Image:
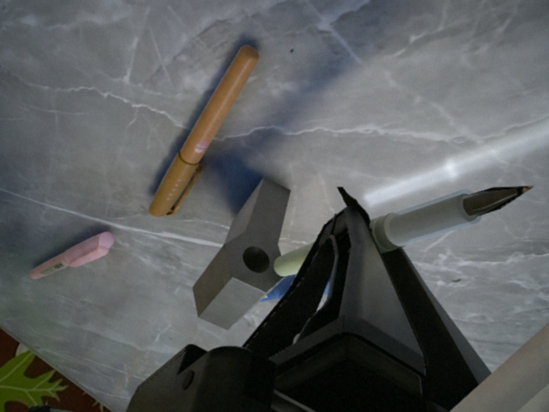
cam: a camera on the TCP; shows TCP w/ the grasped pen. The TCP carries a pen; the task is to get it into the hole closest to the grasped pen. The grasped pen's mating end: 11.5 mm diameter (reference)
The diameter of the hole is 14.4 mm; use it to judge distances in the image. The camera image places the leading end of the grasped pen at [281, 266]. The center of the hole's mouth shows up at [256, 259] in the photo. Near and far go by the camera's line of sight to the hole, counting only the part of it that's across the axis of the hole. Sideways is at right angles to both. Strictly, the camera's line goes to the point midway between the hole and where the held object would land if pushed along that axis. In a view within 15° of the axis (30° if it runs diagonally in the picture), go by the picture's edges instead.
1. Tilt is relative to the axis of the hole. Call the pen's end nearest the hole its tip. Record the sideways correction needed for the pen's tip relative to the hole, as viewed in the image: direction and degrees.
Right, 12°
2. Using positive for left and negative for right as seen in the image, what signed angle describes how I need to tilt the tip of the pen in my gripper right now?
-12°
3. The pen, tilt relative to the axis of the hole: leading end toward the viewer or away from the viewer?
Away
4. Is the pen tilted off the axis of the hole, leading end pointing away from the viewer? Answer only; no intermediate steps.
Yes
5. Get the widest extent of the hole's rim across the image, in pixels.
30
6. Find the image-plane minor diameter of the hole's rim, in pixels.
23
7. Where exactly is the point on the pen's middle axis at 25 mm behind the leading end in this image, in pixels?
[308, 258]
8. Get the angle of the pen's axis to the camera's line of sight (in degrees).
29
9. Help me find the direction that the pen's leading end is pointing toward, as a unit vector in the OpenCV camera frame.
[-0.45, 0.26, 0.85]
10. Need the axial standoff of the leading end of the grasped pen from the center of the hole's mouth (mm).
5.0
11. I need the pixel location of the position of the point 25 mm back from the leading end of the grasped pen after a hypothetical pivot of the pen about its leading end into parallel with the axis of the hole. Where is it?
[307, 240]
